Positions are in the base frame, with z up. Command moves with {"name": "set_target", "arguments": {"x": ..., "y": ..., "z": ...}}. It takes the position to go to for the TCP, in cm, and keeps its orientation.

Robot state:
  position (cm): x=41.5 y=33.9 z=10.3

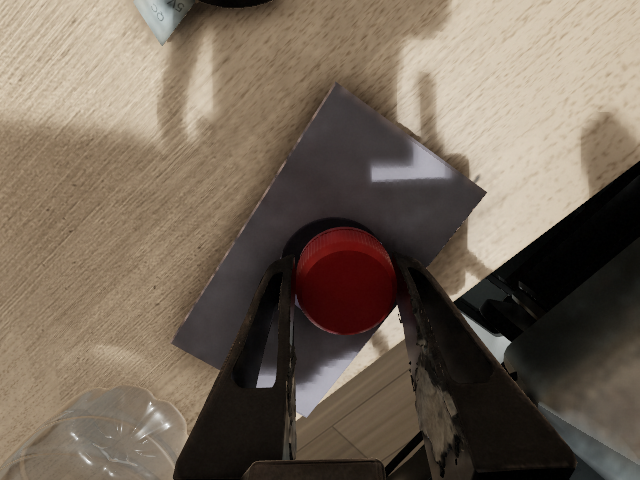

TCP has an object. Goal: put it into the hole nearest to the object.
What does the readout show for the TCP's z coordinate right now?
10.3

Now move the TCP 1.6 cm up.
{"name": "set_target", "arguments": {"x": 41.5, "y": 33.9, "z": 11.9}}
